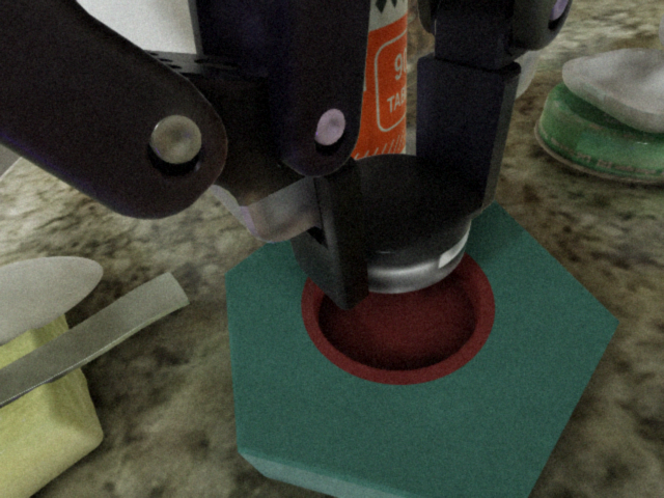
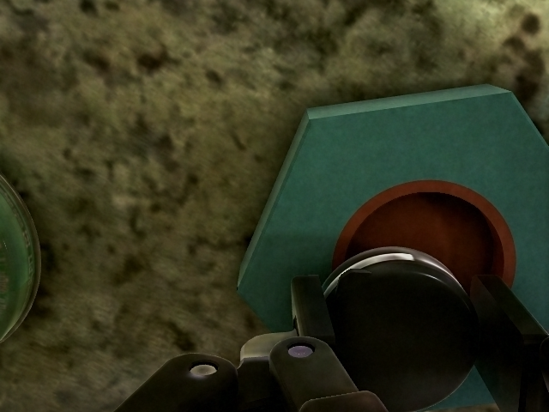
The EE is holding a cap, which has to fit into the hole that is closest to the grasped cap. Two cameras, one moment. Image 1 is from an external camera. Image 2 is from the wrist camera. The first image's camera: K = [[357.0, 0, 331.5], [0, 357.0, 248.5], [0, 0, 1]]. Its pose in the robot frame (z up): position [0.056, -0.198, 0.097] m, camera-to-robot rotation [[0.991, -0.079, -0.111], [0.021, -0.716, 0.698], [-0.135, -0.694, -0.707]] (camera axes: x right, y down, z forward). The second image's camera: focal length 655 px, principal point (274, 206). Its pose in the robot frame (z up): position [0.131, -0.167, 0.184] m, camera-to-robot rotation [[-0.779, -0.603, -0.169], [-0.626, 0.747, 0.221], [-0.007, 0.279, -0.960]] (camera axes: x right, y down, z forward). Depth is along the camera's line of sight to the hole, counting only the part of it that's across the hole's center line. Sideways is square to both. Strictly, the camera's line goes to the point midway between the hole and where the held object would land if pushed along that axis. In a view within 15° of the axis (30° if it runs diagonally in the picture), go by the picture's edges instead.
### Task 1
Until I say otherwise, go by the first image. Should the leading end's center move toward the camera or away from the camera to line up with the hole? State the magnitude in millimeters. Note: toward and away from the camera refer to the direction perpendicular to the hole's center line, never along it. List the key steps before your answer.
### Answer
The first image: leading end at (389, 235), hole at (393, 292)
The second image: leading end at (389, 318), hole at (423, 269)
Let g be the gap along the axis, d the offset away from the first image's camera, and s the offset to the right in the first image
s ≈ -0.7 mm
In the first image it looks 15.7 mm out along the axis: 0.6 g + 0.8 d = 15.7
In the second image it looks -14.0 mm across the axis (right is positive): -0.96 d - 0.28 s = -14.0
Solving: g = 6.4 mm, d = 14.8 mm
Answer: toward, 14.8 mm
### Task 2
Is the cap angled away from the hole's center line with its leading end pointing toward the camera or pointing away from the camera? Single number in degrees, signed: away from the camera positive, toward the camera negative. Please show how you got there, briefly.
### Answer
If it were straight, the cap would be seen about 46° from end-on
It's seen about 45° from end-on
Its tail end leans 46 - 45 = 1° toward the camera, so its leading end points away from the camera
Answer: +1
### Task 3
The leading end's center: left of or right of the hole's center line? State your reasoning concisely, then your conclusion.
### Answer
Leading end at (389, 235), hole at (393, 292)
Gap along the axis ≈ 6.4 mm
Pushed straight in, it lands at (389, 251)
Its miss has a component of 2.6 px left
Scale that way ≈ 3.69 px/mm
Offset = 2.6 / 3.69 = 0.7 mm
Answer: left
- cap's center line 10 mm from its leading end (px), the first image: (389, 208)
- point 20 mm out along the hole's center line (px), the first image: (392, 237)
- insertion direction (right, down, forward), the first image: [0.14, 0.69, 0.71]
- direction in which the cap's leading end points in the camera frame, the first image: [0.12, 0.69, 0.72]
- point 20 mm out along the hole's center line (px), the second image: (441, 300)
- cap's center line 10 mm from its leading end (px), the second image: (395, 335)
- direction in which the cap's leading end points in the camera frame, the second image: [0.01, -0.26, 0.97]
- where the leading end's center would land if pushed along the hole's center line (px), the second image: (385, 308)
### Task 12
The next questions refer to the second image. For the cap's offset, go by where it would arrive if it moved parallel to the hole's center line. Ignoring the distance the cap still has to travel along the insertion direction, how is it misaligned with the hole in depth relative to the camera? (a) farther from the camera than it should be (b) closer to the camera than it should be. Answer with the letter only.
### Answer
a
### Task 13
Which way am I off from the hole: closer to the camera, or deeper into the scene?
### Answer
Deeper into the scene.
